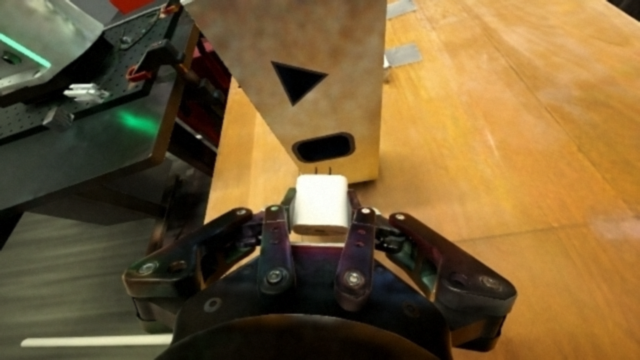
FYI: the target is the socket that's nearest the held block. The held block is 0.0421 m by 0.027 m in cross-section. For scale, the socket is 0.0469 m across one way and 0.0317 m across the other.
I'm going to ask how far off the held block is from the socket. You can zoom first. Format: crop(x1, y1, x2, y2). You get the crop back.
crop(240, 110, 410, 280)
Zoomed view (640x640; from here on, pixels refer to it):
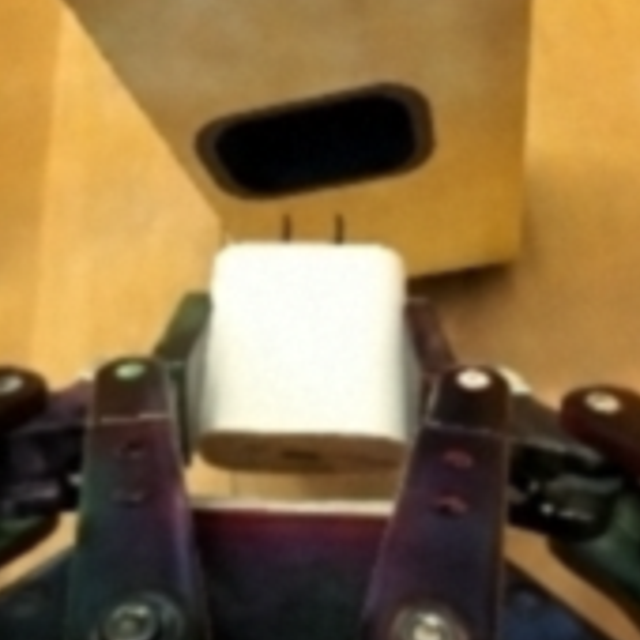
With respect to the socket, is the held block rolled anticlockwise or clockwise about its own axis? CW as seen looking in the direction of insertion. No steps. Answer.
Clockwise
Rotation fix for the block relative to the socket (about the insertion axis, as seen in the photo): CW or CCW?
CCW
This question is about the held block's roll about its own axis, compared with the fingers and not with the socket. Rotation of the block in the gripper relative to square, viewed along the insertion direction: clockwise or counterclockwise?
Counterclockwise
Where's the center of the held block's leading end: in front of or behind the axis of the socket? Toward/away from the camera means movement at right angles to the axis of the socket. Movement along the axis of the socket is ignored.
Behind
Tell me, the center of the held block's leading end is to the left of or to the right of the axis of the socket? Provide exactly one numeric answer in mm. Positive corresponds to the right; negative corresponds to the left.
-2.3
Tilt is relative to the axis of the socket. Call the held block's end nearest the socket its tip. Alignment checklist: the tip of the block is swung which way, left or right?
right
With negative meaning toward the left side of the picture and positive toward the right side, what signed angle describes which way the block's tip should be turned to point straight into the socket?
-7°
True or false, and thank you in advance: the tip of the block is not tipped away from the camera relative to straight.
False
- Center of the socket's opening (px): [316, 148]
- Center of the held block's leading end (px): [313, 218]
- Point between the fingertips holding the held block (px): [305, 332]
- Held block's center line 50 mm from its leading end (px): [302, 419]
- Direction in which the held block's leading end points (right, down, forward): [0.05, -0.85, 0.53]
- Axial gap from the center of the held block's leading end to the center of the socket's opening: 15.9 mm
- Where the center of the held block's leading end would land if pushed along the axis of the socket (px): [308, 163]
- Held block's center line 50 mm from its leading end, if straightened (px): [331, 426]
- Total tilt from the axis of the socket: 9°
